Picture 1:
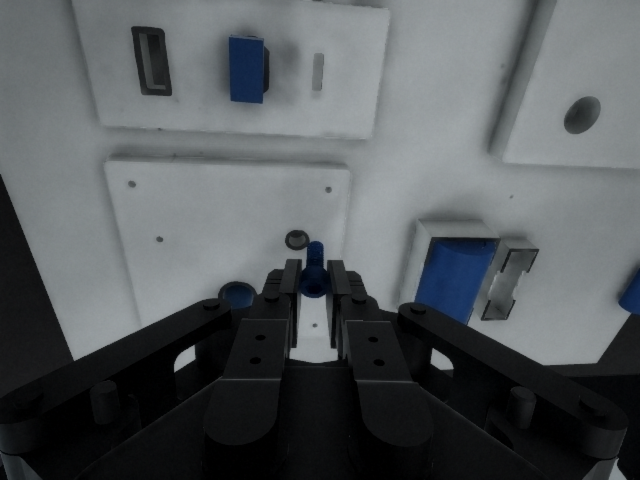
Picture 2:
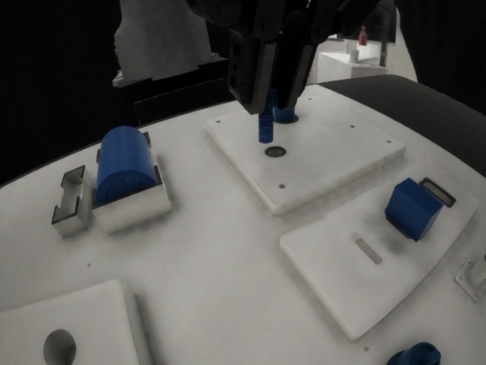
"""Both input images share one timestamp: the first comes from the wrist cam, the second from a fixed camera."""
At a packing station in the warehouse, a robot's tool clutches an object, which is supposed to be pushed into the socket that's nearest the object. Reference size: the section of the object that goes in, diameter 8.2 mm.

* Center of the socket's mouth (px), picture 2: (275, 151)
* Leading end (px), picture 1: (315, 246)
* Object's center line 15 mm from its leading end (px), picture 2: (265, 114)
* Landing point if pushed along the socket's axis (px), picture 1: (313, 235)
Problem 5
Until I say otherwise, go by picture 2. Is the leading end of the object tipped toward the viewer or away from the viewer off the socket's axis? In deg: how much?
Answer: Toward, 10.1°
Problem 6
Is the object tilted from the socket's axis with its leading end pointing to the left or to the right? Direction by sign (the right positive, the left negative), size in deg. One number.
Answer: -1.9
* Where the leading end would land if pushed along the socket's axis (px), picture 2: (266, 158)
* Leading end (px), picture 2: (265, 141)
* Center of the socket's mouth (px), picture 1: (297, 240)
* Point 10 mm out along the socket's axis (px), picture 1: (298, 250)
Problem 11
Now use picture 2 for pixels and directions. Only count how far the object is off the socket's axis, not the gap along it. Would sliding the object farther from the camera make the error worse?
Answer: No
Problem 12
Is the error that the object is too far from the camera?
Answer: No
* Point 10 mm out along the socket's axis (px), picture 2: (275, 136)
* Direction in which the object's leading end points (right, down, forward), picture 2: [0.03, 0.87, 0.49]
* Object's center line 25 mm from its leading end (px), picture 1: (313, 282)
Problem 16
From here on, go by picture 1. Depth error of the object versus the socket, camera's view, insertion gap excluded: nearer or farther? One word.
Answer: nearer
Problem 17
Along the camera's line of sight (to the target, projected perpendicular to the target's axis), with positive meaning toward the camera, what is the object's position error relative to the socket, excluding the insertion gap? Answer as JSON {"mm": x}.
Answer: {"mm": 1.7}
